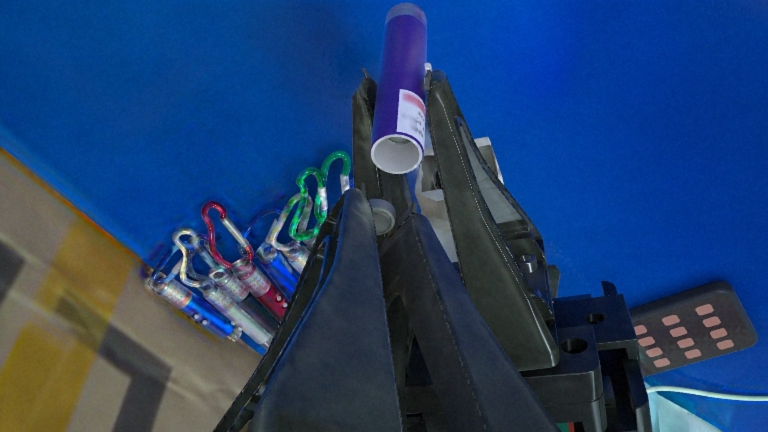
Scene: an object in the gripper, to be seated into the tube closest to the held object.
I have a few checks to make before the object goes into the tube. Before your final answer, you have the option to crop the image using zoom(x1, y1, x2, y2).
zoom(290, 110, 450, 270)
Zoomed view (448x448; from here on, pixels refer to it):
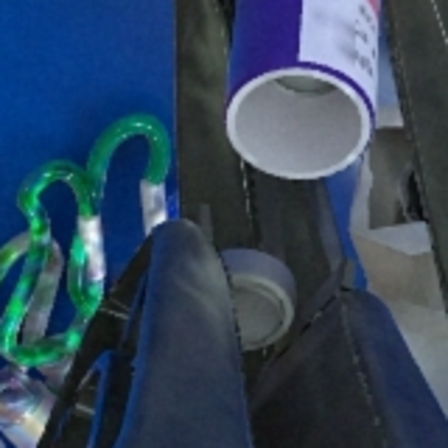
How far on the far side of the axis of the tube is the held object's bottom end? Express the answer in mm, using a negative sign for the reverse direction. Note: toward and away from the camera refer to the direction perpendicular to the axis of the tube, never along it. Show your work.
Leading end at (240, 287), tube at (298, 124)
Gap along the axis ≈ 16.7 mm
Pushed straight in, it lands at (251, 149)
Its miss has a component of 27.8 px further from the camera
Scale that way ≈ 8.99 px/mm
Offset = 27.8 / 8.99 = 3.1 mm
Answer: 3.1
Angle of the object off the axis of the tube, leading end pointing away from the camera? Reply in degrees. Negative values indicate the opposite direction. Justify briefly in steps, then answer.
Leading end at (240, 287)
10 mm back along its center line: (241, 376)
If it were straight, that would be at (233, 380)
The difference has a component of 4.4 px nearer to the camera
At about 8.9 px/mm, that's 4.4 / 8.9 = 0.5 mm
Its back end leans asin(0.5 / 10) = 3° that way, so its leading end points further from the camera
Answer: 3
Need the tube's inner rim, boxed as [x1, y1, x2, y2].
[234, 74, 362, 172]
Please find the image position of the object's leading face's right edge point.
(295, 288)
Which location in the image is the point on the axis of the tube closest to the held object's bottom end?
(291, 262)
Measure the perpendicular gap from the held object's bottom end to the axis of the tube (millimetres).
5.0
